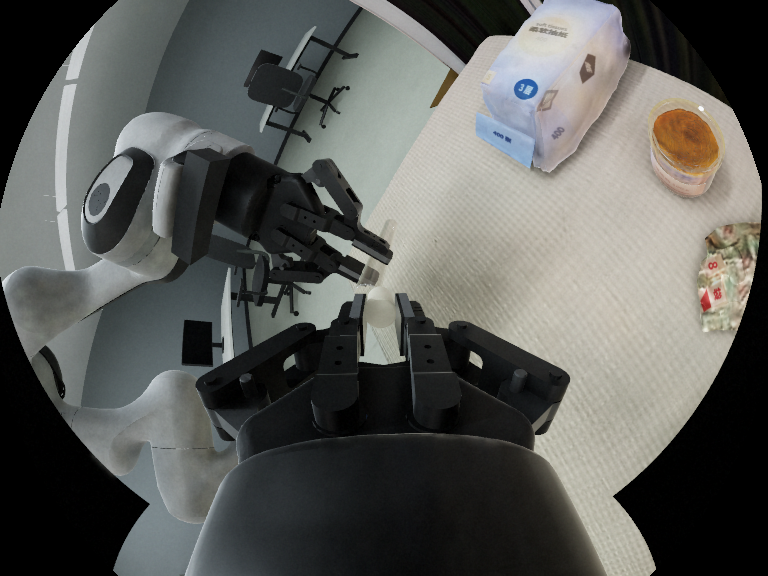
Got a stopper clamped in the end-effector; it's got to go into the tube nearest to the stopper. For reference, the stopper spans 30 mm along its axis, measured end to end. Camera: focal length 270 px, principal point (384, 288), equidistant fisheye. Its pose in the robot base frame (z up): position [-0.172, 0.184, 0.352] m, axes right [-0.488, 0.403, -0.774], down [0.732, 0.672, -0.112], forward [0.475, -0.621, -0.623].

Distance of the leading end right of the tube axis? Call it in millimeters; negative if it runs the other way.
9.6

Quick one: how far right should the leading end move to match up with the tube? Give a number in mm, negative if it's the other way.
-9.6

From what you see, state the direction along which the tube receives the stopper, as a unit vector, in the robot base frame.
[0.00, -0.82, -0.58]

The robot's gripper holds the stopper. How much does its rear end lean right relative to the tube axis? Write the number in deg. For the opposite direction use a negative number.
5

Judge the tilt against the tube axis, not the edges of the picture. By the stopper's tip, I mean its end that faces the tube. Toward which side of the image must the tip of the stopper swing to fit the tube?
Right

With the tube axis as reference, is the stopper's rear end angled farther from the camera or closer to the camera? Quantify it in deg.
closer, 14°

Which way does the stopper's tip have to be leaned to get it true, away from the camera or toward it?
Toward

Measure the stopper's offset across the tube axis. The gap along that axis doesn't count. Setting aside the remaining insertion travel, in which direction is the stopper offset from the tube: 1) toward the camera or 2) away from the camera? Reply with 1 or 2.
1

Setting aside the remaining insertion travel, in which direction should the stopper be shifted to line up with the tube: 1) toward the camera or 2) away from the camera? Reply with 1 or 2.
2

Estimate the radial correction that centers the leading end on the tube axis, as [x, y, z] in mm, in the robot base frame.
[13.0, -3.9, 5.4]

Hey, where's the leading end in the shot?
(379, 297)

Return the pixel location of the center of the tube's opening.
(366, 295)

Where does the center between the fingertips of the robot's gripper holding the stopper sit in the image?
(381, 313)

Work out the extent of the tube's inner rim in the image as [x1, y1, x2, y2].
[354, 285, 377, 305]

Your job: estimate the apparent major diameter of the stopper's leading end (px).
24 px

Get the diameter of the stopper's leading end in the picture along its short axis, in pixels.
22 px

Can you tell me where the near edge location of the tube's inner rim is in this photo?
(369, 286)

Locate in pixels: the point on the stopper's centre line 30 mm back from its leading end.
(380, 314)

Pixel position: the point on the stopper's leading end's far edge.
(376, 307)

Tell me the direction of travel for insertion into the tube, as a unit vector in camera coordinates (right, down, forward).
[0.12, -0.48, 0.87]

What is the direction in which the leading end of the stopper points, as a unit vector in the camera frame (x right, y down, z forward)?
[-0.03, -0.30, 0.95]

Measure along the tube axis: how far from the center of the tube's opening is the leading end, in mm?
13.7 mm

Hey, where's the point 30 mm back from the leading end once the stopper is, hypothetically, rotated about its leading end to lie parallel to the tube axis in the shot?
(373, 322)

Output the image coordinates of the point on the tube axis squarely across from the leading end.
(362, 305)

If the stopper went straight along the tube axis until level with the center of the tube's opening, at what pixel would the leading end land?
(382, 287)
